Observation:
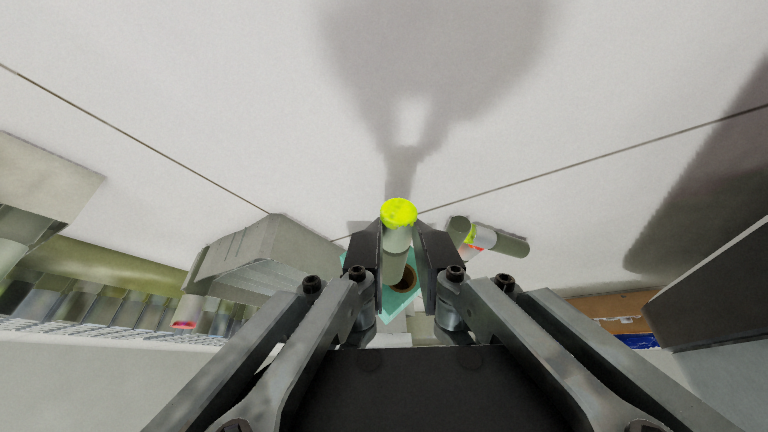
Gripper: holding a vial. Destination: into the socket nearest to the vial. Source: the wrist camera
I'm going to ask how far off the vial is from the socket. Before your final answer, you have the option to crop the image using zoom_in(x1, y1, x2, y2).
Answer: zoom_in(320, 210, 420, 310)
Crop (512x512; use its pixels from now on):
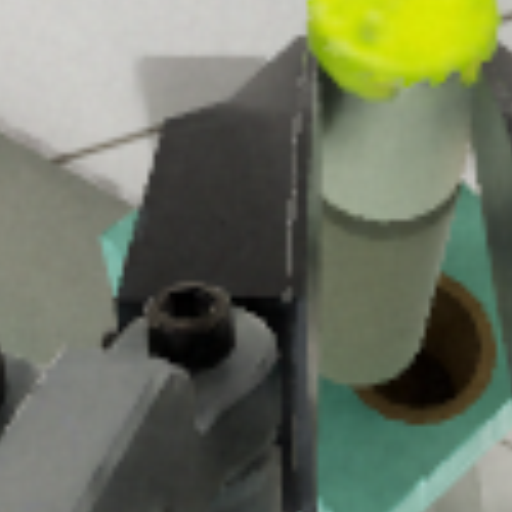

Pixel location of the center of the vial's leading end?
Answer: [356, 327]

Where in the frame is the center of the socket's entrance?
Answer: [416, 343]

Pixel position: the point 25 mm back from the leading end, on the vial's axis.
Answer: [367, 249]

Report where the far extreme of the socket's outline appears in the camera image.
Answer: [431, 283]

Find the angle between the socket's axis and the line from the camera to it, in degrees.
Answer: 20

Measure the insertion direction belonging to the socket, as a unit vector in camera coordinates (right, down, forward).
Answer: [-0.05, 0.55, 0.84]

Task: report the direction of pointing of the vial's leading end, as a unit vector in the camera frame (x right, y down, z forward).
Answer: [-0.04, 0.61, 0.79]

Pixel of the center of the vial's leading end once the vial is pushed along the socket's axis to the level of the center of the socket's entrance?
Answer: [351, 349]

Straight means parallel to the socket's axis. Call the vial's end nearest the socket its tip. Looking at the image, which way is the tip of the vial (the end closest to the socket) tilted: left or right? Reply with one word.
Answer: right

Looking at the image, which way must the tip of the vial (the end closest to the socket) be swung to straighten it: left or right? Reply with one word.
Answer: left

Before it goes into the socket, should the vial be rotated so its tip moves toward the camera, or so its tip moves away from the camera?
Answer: It should be rotated so its tip moves away from the camera.

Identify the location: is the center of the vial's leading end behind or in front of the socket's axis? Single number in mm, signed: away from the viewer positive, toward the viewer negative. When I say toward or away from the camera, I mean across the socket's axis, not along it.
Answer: -4.1

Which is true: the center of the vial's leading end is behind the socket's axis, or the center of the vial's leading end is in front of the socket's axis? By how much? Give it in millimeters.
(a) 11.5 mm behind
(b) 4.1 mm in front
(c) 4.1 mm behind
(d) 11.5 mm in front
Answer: b

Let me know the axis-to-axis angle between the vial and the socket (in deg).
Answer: 4
